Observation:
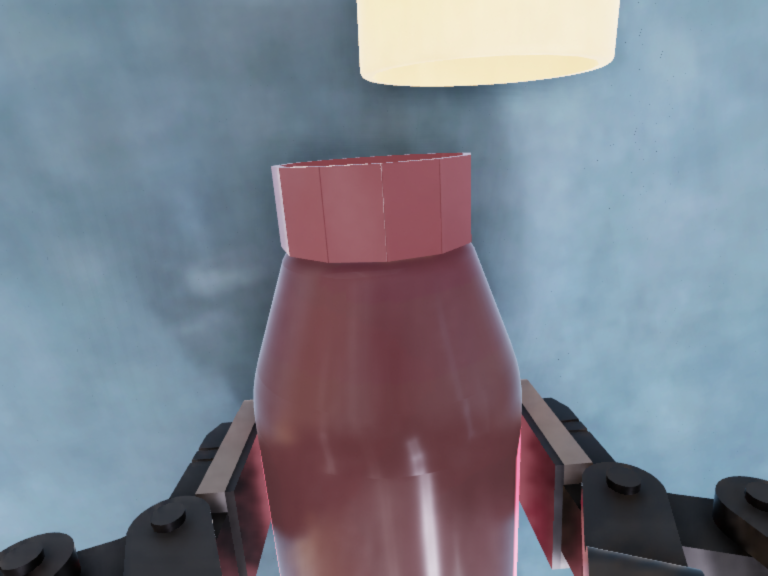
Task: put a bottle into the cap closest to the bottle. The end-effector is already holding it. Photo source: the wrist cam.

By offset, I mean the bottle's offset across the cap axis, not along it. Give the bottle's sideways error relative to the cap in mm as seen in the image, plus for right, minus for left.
-20 mm
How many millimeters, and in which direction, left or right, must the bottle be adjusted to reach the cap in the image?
20 mm, right
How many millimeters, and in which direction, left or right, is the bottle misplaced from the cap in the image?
20 mm, left
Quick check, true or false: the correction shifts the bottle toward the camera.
False
